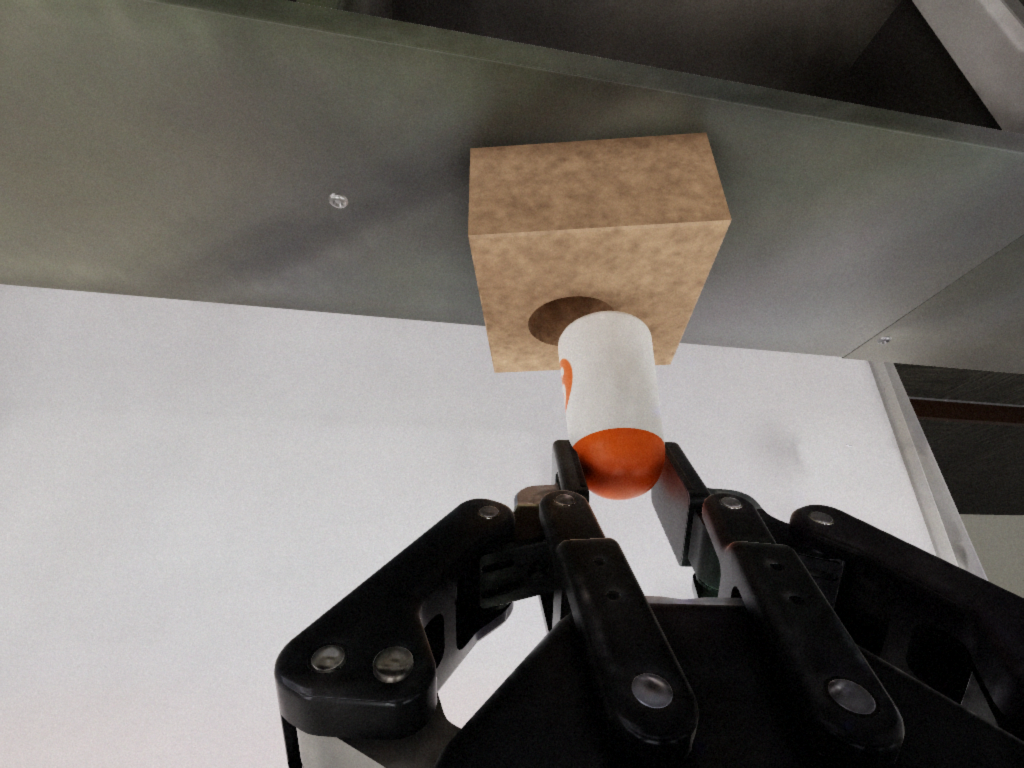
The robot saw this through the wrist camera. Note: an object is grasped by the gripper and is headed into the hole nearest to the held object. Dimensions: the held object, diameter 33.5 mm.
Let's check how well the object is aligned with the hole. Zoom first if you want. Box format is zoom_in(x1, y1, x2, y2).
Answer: zoom_in(430, 180, 810, 560)
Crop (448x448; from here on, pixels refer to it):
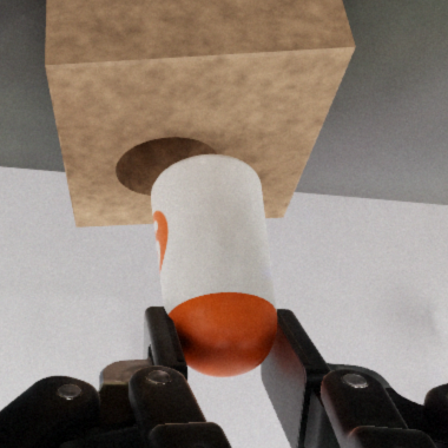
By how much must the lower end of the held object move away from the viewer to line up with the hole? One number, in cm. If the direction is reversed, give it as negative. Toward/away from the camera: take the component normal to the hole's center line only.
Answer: 0.61
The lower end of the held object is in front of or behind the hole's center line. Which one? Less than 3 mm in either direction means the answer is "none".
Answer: in front
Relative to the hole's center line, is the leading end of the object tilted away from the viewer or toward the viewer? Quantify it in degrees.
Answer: 9° away
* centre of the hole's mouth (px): (167, 168)
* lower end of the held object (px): (204, 187)
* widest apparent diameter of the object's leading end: 107 px
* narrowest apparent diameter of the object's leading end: 68 px
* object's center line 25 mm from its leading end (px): (212, 254)
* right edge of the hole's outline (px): (220, 162)
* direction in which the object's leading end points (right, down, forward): [0.01, -0.81, 0.59]
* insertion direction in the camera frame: [-0.02, -0.89, 0.46]
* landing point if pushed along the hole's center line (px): (200, 154)
